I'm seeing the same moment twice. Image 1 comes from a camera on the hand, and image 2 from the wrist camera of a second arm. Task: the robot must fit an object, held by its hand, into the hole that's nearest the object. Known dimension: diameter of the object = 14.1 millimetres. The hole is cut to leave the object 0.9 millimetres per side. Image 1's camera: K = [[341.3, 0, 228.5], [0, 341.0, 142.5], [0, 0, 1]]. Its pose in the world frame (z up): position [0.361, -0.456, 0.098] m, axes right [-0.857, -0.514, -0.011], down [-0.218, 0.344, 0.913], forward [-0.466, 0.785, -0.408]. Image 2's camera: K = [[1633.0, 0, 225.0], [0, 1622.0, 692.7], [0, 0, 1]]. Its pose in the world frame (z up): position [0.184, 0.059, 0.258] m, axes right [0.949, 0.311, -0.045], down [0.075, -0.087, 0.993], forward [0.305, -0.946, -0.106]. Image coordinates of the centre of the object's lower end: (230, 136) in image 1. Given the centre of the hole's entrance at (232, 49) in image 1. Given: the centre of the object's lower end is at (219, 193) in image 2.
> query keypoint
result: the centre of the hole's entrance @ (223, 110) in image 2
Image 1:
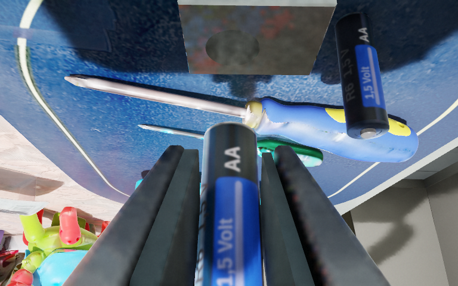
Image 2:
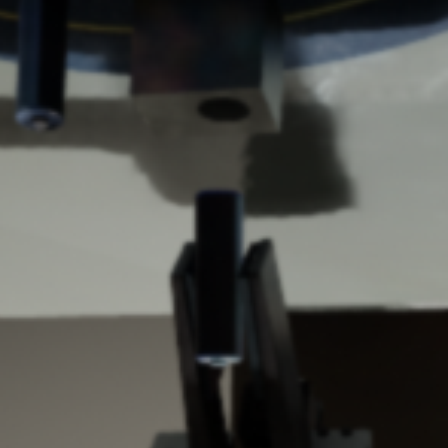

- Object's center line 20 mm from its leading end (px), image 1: (229, 204)
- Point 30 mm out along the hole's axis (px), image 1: (231, 142)
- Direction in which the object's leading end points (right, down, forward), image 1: [0.01, -0.81, 0.59]
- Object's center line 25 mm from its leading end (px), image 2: (218, 279)
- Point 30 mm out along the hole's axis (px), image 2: (219, 205)
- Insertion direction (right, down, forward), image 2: [0.04, -0.99, 0.11]
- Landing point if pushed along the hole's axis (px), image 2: (223, 106)
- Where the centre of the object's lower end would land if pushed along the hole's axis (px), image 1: (231, 54)
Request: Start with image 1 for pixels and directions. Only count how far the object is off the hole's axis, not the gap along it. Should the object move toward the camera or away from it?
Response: toward
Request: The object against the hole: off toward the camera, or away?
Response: away
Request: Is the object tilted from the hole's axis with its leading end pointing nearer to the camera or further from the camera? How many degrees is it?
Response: 11.8° further
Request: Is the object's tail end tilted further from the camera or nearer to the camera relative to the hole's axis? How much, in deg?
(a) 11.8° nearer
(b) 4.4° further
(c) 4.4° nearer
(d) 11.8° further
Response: a
